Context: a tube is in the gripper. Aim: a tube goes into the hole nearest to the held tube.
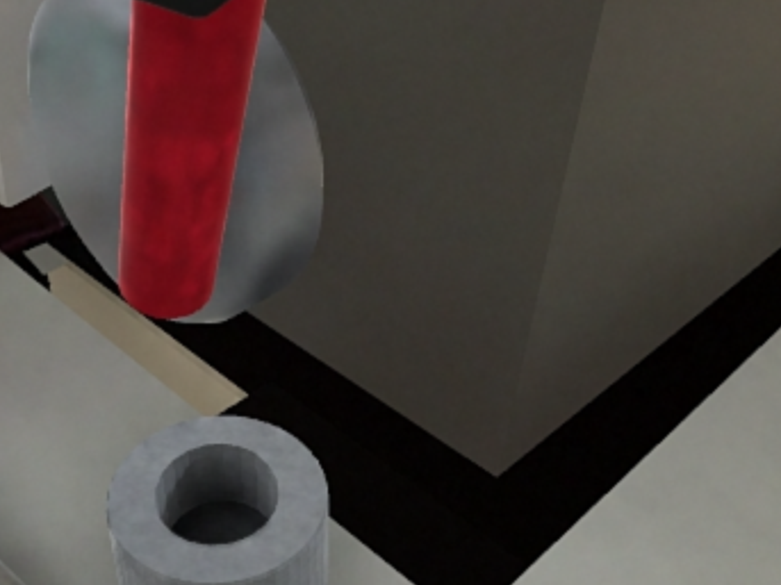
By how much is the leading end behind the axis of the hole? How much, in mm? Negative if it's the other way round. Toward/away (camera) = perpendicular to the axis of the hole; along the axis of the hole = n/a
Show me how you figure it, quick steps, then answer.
Leading end at (165, 283), hole at (216, 491)
Gap along the axis ≈ 29.9 mm
Pushed straight in, it lands at (184, 450)
Its miss has a component of 43.8 px away from the viewer
Scale that way ≈ 5.2 px/mm
Offset = 43.8 / 5.2 = 8.4 mm
So: 8.4
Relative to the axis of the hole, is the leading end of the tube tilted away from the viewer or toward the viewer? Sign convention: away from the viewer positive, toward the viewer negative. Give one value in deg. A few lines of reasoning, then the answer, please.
If it were straight, the tube would be seen about 55° from end-on
It's seen about 50° from end-on
Its rear end leans 55 - 50 = 5° toward the viewer, so its leading end points away from the viewer
So: 5
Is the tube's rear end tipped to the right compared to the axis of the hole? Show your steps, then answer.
Leading end at (165, 283)
30 mm back along its center line: (186, 77)
If it were straight, that would be at (141, 66)
The difference has a component of 43.5 px to the right
At about 8.97 px/mm, that's 43.5 / 8.97 = 4.8 mm
Its rear end leans asin(4.8 / 30) = 9° that way, so its leading end points to the left
So: Yes
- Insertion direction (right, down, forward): [0.06, 0.84, 0.54]
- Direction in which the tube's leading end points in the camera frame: [-0.11, 0.79, 0.60]
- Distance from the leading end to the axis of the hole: 9.3 mm
